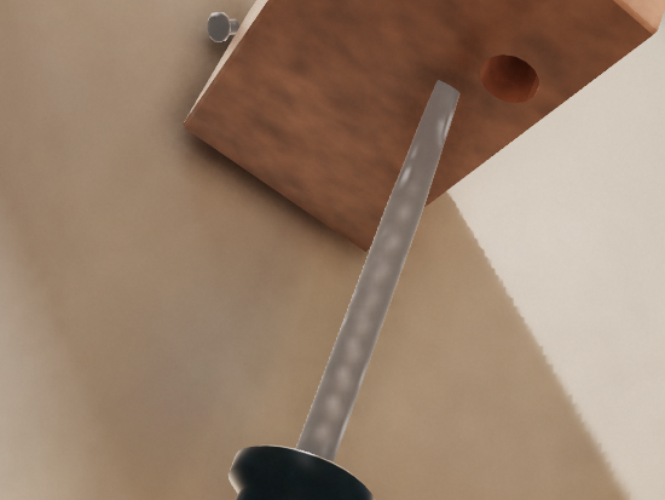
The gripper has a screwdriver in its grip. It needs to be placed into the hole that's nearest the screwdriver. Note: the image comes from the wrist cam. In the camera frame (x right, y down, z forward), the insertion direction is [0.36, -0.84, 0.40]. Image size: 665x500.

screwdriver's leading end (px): x=448, y=86
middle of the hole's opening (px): x=509, y=79
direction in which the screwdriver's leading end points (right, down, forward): [0.31, -0.87, 0.39]
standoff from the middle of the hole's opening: 2 mm
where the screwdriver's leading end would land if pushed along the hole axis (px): x=453, y=76
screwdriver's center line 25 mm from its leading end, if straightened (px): x=392, y=213
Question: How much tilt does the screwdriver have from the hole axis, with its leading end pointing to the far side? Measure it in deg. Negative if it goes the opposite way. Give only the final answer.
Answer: -1
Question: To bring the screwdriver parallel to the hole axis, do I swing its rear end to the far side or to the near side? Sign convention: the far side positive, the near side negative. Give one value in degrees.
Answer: -1
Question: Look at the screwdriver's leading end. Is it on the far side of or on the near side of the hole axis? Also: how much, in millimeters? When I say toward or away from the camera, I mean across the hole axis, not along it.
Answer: far side, 4 mm
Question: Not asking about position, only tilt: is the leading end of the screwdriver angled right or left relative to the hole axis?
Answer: left
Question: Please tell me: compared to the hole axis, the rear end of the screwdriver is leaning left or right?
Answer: right
